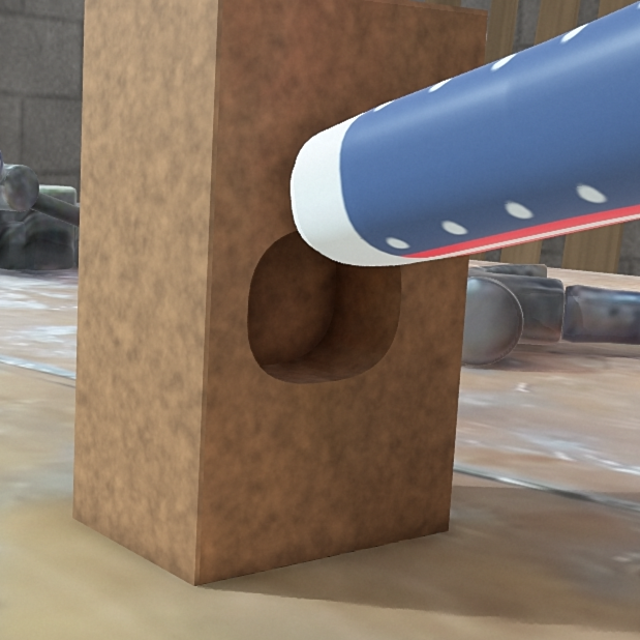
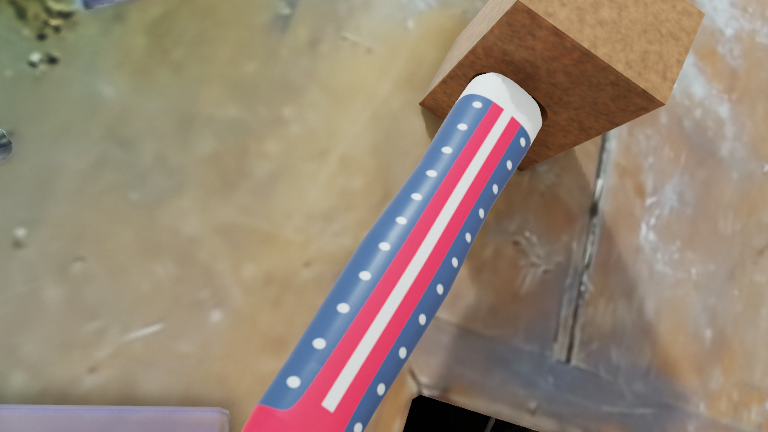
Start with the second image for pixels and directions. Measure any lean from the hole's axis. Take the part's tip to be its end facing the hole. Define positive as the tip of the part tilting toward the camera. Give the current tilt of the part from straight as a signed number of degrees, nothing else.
-15
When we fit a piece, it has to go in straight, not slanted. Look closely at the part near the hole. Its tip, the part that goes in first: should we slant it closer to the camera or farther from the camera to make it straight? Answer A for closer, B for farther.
A
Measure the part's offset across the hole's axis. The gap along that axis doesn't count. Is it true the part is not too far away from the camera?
Yes
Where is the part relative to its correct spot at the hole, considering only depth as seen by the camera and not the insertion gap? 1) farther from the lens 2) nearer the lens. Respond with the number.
2
